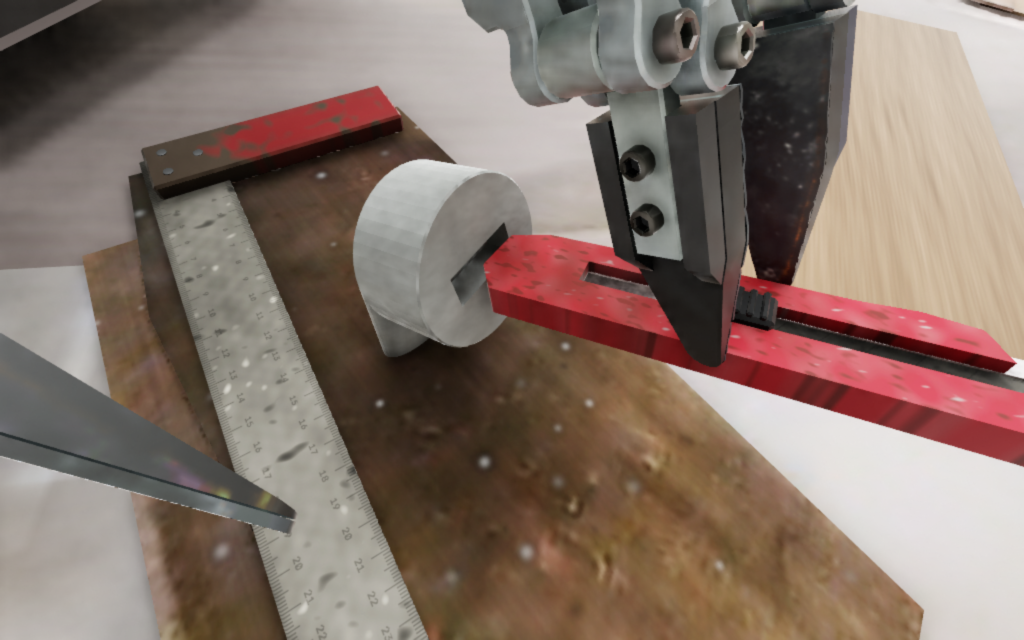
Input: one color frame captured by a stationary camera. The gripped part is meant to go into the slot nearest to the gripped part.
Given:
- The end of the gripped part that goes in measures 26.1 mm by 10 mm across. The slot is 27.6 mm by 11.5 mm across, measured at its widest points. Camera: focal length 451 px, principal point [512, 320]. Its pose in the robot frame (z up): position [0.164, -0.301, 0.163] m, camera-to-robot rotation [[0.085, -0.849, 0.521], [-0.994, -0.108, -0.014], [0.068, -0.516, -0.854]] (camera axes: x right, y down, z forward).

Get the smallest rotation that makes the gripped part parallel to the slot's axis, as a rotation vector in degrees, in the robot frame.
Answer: [-7, 1, -7]
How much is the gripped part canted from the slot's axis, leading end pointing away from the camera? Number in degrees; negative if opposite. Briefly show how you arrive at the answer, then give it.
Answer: If it were straight, the gripped part would be seen about 55° from end-on
It's seen about 65° from end-on
Its rear end leans 65 - 55 = 10° away from the camera, so its leading end points towards the camera
So: -10
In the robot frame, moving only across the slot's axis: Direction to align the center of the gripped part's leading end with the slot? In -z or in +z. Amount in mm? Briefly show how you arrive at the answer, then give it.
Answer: Move down in the image ≈ 0.0 mm, along [-0.78, 0.18, -0.60]
Move away from the camera ≈ 0.1 mm, along [0.43, -0.53, -0.73]
z: 0.0 × -0.6 + 0.1 × -0.73 = -0.1 mm
So: 0.1 mm -z
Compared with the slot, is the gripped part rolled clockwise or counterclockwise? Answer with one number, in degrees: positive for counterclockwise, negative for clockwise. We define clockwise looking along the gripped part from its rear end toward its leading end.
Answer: -4
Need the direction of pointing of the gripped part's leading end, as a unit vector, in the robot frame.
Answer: [0.34, 0.91, -0.22]
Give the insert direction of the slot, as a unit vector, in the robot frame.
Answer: [0.45, 0.83, -0.33]
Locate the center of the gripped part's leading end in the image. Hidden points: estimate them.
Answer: [493, 266]
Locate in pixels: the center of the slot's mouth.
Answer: [483, 263]
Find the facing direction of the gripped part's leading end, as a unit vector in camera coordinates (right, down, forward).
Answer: [-0.90, -0.27, 0.35]
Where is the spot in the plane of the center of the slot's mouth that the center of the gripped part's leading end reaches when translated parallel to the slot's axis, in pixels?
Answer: [483, 263]
